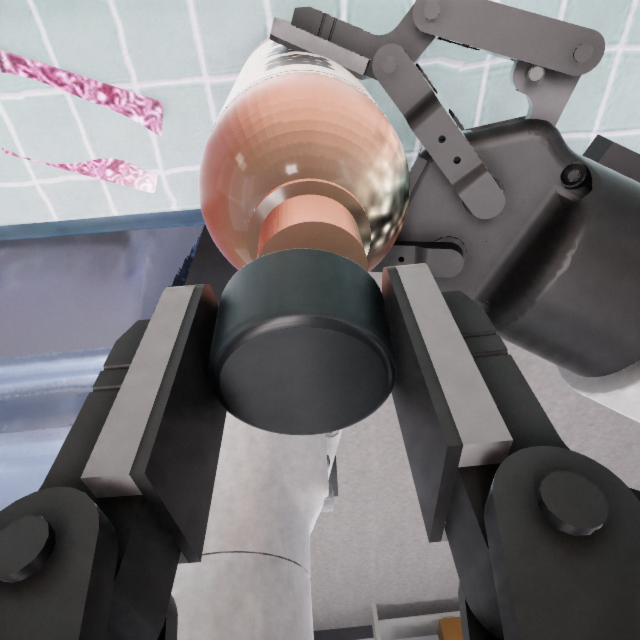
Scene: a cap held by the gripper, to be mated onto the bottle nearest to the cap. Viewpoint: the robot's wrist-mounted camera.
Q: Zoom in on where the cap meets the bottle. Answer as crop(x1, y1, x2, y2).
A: crop(130, 200, 410, 480)
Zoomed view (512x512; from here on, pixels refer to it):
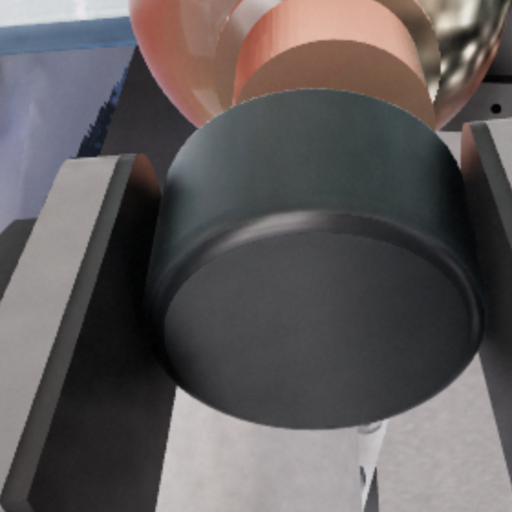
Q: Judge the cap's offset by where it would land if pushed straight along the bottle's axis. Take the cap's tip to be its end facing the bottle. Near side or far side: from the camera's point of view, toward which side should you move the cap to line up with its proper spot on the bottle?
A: Far side
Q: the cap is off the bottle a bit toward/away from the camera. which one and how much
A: toward, 2.1 mm
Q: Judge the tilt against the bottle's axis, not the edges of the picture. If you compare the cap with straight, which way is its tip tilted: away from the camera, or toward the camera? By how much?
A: Toward the camera, 3 degrees
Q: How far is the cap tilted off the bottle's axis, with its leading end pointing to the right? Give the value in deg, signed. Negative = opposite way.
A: 1
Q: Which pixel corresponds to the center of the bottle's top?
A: (333, 134)
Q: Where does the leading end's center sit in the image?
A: (315, 214)
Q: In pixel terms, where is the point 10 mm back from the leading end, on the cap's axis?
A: (316, 287)
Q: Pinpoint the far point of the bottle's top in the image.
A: (338, 214)
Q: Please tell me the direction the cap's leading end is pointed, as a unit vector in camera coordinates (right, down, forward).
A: [-0.04, -0.67, 0.74]
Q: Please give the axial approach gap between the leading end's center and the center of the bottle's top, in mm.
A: 18.1 mm
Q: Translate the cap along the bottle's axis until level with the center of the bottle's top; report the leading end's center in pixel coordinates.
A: (310, 121)
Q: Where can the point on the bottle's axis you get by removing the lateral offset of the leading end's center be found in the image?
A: (342, 228)
